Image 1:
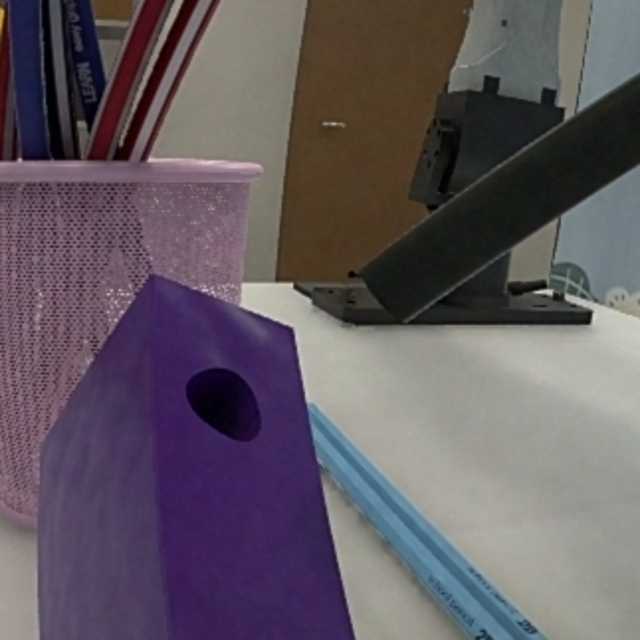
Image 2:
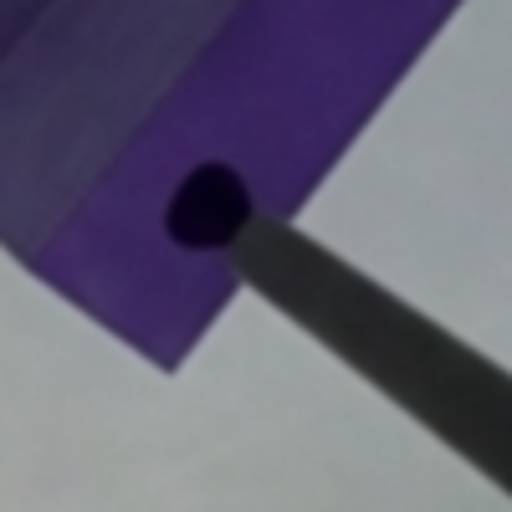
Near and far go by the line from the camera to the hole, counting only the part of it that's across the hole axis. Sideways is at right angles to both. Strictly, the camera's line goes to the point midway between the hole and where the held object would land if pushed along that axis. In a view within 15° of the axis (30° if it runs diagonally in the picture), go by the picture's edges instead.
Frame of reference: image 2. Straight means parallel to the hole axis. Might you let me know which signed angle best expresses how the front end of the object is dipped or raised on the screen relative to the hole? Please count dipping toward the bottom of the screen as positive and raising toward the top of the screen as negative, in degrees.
+5.6°

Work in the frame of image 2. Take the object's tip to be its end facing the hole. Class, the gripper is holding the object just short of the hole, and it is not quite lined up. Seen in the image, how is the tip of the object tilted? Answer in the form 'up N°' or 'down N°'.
down 5.6°

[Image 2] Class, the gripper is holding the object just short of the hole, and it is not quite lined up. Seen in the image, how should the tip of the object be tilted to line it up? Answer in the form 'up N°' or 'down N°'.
up 5.6°

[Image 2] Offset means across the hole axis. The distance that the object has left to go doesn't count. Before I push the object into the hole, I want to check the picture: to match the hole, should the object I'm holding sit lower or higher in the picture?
lower

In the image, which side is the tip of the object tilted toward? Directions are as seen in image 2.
Right

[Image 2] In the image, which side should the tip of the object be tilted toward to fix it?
Left

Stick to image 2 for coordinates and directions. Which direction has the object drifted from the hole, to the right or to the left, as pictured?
It has drifted to the left.
